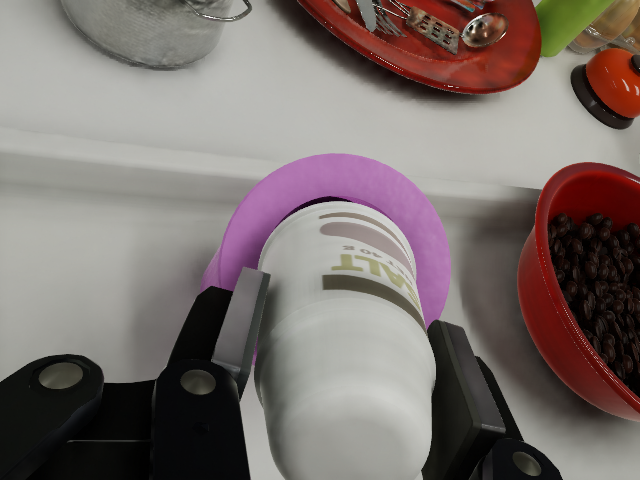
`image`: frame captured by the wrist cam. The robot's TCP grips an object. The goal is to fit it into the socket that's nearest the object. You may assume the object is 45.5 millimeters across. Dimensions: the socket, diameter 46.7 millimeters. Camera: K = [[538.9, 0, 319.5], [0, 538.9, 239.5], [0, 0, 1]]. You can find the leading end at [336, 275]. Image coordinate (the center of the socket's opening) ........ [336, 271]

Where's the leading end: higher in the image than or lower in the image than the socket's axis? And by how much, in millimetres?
higher, 0.1 mm

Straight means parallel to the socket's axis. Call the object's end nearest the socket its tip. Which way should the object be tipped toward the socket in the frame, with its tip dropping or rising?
dropping

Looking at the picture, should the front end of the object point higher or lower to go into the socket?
lower

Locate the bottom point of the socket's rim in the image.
[336, 346]

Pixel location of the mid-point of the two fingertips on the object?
[341, 321]

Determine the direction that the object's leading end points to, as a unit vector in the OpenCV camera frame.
[-0.01, -0.37, 0.93]

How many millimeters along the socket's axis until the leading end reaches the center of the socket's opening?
Can't tell exactly from nearly end-on: about 0 to 12 mm. A look from the side would help.

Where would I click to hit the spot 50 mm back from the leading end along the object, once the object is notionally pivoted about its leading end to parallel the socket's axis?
[366, 310]

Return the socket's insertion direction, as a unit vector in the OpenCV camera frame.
[-0.09, -0.07, 0.99]

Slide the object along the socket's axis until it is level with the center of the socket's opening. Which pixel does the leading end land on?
[332, 271]

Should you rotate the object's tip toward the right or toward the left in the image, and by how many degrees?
Toward the left, 4.4°
